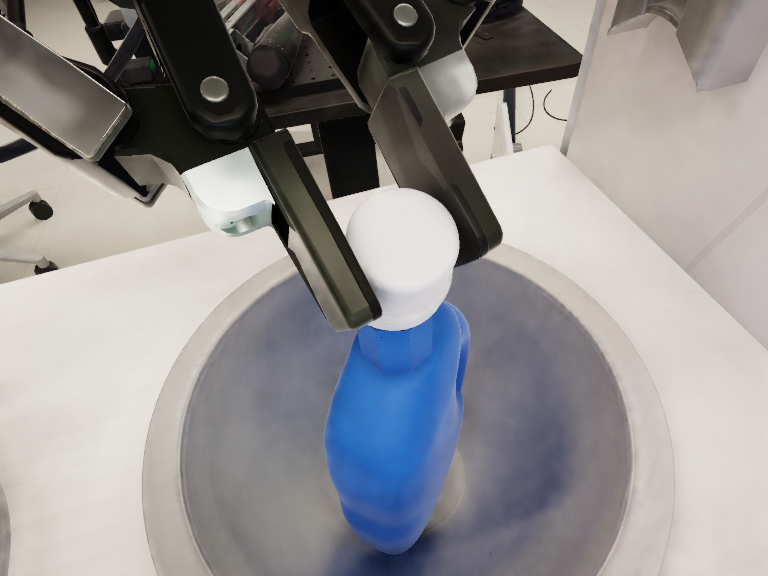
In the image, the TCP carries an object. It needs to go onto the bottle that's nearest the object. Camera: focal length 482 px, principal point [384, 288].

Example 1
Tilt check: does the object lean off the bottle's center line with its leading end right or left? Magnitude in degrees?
7 degrees left

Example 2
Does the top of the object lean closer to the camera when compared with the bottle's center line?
Yes

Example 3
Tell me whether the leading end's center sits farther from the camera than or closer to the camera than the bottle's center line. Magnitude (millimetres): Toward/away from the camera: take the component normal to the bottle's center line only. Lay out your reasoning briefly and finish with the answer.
Leading end at [391, 277], bottle at [393, 298]
Gap along the axis ≈ 7.5 mm
Pushed straight on, it lands at [393, 298]
Its miss has a component of 0.3 px farther from the camera
Scale that way ≈ 3.18 px/mm
Offset = 0.3 / 3.18 = 0.1 mm
So: 0.1 mm farther

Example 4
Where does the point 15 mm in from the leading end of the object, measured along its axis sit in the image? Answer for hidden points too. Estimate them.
[399, 252]

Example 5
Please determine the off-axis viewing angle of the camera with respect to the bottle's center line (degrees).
40

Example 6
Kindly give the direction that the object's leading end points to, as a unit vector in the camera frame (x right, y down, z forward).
[-0.08, 0.31, 0.95]

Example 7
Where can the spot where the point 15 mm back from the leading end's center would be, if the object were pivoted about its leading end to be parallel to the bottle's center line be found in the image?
[388, 228]
